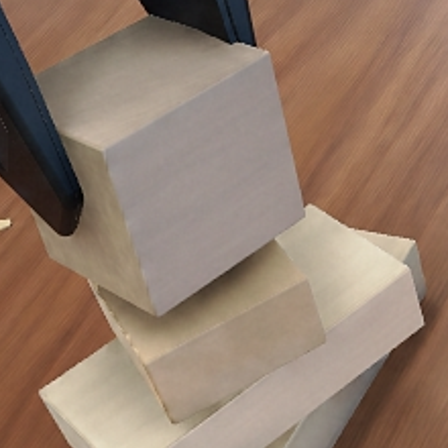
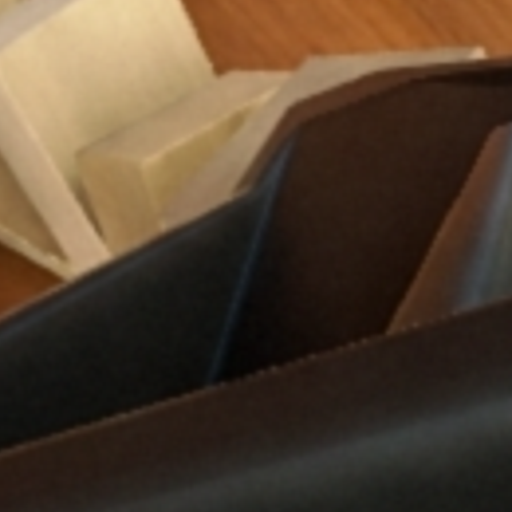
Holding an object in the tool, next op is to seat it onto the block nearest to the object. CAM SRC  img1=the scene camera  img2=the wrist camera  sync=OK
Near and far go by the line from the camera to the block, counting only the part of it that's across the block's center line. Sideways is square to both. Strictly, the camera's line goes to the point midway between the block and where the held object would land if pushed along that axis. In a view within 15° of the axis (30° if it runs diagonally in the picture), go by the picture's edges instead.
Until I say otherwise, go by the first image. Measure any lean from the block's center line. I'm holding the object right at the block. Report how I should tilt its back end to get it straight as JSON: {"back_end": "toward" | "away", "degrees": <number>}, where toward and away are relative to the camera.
{"back_end": "toward", "degrees": 6}

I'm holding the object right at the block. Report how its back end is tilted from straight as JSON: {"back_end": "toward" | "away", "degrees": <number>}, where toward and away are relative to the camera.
{"back_end": "away", "degrees": 6}

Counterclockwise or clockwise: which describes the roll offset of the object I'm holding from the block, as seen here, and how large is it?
Counterclockwise, 17°.

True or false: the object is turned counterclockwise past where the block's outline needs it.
True

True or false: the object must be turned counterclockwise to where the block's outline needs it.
False

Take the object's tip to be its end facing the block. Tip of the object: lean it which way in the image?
Right

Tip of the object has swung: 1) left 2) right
1
